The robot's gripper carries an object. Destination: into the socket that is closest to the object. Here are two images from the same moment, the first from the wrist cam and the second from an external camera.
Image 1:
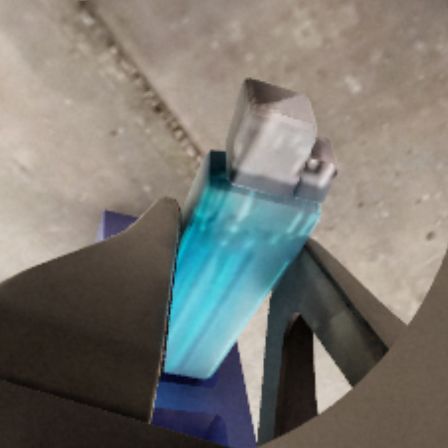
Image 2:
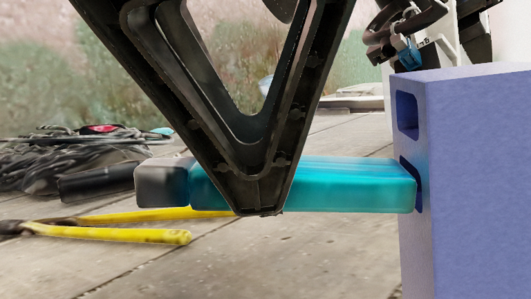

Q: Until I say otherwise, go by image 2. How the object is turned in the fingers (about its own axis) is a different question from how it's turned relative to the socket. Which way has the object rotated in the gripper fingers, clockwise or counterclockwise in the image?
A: Counterclockwise

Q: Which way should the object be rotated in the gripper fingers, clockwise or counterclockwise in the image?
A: Clockwise

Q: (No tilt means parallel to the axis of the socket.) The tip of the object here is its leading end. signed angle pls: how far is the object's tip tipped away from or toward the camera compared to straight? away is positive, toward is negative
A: +6°

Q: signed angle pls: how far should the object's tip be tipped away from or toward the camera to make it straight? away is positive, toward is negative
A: -6°

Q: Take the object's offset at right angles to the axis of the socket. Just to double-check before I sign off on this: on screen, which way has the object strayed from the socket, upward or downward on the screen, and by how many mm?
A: Downward, 0.7 mm

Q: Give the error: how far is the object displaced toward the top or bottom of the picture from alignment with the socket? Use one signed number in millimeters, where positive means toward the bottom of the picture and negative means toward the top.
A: +0.7 mm

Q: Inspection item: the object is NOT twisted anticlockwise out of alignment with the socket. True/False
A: True

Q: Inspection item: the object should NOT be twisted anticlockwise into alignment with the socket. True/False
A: False

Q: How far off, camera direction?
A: 1.5 mm too close to the camera.

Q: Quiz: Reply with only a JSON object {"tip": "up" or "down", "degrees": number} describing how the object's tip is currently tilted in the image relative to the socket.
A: {"tip": "down", "degrees": 6}

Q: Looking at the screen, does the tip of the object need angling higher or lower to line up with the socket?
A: Higher

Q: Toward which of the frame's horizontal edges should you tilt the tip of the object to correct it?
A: Toward the top edge
